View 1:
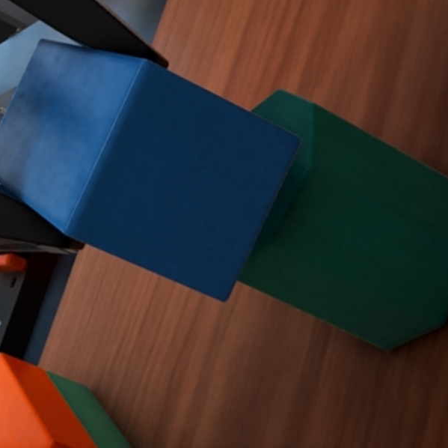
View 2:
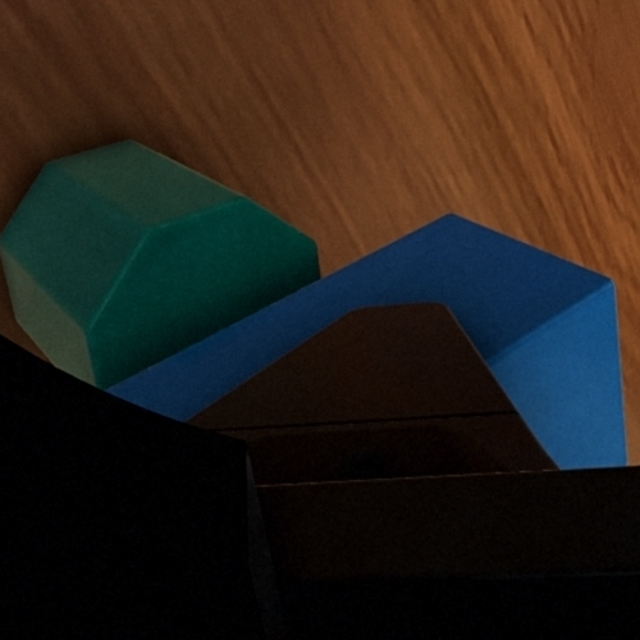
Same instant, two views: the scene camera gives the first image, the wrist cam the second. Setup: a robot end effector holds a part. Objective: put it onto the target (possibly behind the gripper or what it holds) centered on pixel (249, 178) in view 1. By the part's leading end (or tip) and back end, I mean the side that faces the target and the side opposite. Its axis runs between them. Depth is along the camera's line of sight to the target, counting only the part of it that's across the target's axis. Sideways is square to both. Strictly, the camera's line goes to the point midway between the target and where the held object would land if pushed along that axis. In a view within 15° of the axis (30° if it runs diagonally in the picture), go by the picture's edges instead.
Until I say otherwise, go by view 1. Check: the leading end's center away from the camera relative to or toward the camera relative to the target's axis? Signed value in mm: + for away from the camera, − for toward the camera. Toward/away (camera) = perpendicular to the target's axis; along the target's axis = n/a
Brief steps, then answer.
View 1: leading end at (191, 187), target at (249, 178)
View 2: leading end at (295, 391), target at (218, 332)
Let g be the gap along the axis, d the offset away from view 1's camera, and s the offset downward in view 1
s ≈ 6.1 mm
In view 1 it looks 8.3 mm out along the axis: 0.89 g + 0.46 d - 0.01 s = 8.3
In view 2 it looks 0.0 mm across the axis (down is positive): 0.84 d + 0.54 s = 0.0
Solving: g = 11.4 mm, d = -3.9 mm
Answer: -3.9
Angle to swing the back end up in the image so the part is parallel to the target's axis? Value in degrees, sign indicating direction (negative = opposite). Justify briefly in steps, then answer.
Leading end at (191, 187)
20 mm back along its center line: (96, 142)
If it were straight, that would be at (97, 140)
The difference has a component of 2.5 px down in the image
At about 5.81 px/mm, that's 2.5 / 5.81 = 0.4 mm
Its back end leans asin(0.4 / 20) = 1° that way, so its leading end points up in the image
Answer: +1
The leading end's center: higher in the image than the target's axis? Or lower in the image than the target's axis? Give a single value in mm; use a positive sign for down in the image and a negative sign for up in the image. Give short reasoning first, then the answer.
Leading end at (191, 187), target at (249, 178)
Gap along the axis ≈ 11.5 mm
Pushed straight on, it lands at (243, 212)
Its miss has a component of 33.4 px down in the image
Scale that way ≈ 5.44 px/mm
Offset = 33.4 / 5.44 = 6.1 mm
Answer: +6.1
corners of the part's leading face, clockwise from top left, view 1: (163, 98), (305, 139), (228, 305), (106, 222)
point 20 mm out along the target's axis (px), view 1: (160, 132)
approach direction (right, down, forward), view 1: [0.84, 0.42, 0.35]
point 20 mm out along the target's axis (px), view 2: (296, 391)
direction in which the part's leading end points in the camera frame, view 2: [-0.57, -0.22, 0.79]
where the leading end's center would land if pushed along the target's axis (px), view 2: (251, 357)
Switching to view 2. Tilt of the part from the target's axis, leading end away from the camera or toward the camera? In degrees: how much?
toward, 1°
